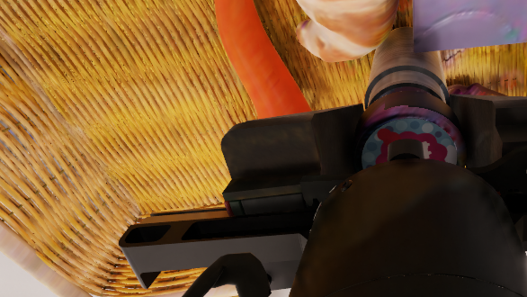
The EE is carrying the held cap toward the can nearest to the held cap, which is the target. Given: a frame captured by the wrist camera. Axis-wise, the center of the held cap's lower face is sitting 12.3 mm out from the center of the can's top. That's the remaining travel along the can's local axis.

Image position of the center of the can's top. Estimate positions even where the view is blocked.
[407, 119]

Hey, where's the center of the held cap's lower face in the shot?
[408, 139]

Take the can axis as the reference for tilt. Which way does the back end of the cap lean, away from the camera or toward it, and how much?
Toward the camera, 5 degrees.

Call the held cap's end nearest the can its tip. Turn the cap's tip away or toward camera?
toward

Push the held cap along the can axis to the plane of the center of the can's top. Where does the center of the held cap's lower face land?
[408, 124]

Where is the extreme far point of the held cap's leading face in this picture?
[408, 182]

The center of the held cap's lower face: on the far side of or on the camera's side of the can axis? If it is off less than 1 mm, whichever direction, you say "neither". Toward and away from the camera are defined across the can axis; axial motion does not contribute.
Far side

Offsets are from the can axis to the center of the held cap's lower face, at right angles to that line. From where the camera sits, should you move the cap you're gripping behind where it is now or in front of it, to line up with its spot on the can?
In front

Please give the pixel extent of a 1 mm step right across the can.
2.1
